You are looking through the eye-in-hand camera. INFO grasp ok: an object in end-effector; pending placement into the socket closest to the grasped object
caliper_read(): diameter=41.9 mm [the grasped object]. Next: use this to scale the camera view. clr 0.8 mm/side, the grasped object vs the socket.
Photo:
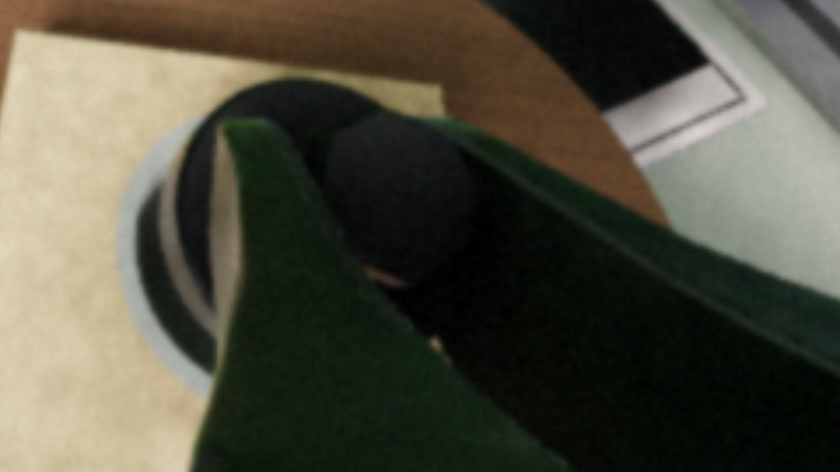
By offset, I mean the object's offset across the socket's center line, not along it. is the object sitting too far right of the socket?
yes
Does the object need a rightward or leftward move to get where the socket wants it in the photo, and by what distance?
Leftward, 2.7 mm
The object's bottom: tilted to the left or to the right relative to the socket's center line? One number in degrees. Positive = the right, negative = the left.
-6
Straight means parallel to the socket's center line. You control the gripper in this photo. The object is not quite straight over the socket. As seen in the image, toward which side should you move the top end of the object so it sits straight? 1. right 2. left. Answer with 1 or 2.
2
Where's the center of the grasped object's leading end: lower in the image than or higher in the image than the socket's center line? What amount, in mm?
2.0 mm higher
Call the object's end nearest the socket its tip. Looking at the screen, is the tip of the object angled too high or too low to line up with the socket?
Too high
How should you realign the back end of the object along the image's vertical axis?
Tilt it up
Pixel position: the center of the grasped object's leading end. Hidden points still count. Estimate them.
(286, 228)
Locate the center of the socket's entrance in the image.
(265, 250)
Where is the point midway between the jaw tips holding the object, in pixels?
(337, 161)
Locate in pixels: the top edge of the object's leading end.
(270, 100)
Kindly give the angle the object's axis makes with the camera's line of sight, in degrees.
19
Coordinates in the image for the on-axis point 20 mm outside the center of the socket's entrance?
(287, 222)
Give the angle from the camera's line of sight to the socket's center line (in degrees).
15
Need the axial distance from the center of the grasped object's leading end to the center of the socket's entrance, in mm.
6.6
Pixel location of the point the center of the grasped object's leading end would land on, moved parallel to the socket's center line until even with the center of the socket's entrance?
(279, 237)
